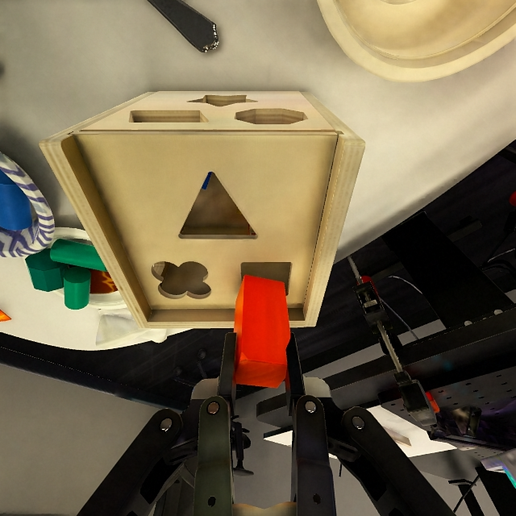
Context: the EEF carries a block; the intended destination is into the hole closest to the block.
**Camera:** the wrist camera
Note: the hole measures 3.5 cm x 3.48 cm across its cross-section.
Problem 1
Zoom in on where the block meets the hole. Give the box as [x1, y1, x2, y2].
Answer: [160, 220, 320, 380]
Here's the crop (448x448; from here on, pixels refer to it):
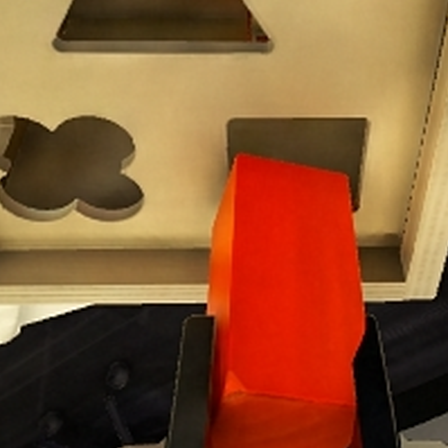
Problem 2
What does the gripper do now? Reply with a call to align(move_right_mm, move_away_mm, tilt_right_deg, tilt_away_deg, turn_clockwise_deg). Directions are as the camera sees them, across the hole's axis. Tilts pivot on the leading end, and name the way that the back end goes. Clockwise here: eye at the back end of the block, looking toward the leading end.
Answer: align(5.1, -6.8, 0, 0, -15)
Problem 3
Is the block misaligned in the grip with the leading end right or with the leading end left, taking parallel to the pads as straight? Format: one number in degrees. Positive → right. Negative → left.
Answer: 0
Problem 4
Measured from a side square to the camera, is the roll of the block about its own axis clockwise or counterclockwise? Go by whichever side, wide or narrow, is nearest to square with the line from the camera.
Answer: clockwise
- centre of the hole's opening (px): [296, 168]
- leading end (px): [277, 199]
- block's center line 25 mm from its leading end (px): [279, 281]
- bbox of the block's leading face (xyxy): [211, 150, 348, 242]
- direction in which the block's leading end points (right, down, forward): [-0.02, -0.65, 0.76]
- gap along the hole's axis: 4.3 mm
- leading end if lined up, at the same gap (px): [297, 181]
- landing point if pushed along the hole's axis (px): [277, 187]
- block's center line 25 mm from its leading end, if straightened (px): [279, 282]
